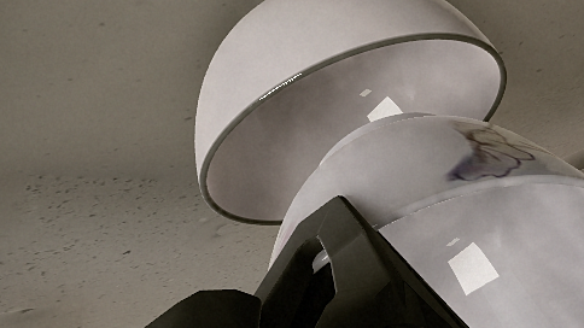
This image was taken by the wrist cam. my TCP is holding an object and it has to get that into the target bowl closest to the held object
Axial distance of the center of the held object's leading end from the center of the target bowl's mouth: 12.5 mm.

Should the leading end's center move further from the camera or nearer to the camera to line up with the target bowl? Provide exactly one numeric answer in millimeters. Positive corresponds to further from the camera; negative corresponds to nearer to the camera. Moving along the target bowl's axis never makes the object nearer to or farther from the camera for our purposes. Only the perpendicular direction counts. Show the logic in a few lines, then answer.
Leading end at [392, 176], target bowl at [362, 144]
Gap along the axis ≈ 12.5 mm
Pushed straight in, it lands at [379, 146]
Its miss has a component of 8.9 px further from the camera
Scale that way ≈ 1.24 px/mm
Offset = 8.9 / 1.24 = 7.2 mm
Final answer: -7.2
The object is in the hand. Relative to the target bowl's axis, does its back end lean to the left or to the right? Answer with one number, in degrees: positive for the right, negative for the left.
-1
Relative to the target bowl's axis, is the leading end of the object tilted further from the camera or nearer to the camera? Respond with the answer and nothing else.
further
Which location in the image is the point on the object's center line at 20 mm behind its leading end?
[412, 220]
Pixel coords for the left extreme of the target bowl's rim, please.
[218, 209]
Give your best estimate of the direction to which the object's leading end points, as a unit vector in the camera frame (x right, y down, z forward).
[-0.28, -0.60, 0.75]
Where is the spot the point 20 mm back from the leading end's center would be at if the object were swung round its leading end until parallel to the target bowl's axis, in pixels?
[416, 228]
